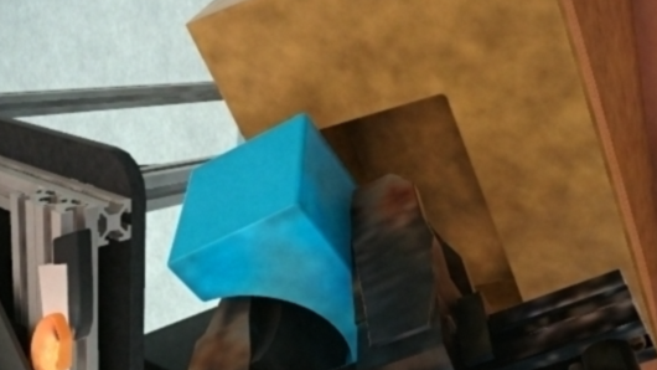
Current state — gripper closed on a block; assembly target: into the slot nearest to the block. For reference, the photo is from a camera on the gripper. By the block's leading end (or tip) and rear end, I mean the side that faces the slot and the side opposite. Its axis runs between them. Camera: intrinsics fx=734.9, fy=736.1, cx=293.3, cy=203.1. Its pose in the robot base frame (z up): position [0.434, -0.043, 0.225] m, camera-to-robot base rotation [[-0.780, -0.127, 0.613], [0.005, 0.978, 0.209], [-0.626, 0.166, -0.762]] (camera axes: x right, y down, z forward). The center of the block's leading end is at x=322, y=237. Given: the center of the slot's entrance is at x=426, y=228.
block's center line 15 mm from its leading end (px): x=320, y=285
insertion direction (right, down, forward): [0.28, -0.53, 0.80]
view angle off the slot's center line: 35 degrees
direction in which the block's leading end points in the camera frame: [0.05, -0.63, 0.77]
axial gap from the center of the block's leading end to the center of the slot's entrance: 14.4 mm
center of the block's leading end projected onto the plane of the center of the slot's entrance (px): x=337, y=203
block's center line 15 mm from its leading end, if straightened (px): x=304, y=278

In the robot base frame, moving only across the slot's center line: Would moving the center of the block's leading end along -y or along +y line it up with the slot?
+y

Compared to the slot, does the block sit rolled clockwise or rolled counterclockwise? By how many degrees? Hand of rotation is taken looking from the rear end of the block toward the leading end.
6 degrees counterclockwise

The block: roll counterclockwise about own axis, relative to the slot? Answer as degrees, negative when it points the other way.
6

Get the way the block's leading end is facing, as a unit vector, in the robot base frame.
[0.51, -0.46, -0.73]

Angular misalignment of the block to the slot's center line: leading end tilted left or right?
left

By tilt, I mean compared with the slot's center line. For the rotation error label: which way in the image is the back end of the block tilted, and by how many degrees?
Right, 14°

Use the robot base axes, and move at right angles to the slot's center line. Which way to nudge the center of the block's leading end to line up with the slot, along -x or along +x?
-x

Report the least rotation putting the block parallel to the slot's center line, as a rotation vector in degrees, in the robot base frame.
[8, 12, -2]

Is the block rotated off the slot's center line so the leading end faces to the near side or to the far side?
near side

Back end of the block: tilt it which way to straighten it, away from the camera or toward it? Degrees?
Toward the camera, 3°

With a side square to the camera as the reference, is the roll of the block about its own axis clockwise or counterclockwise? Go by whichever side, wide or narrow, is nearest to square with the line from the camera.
counterclockwise
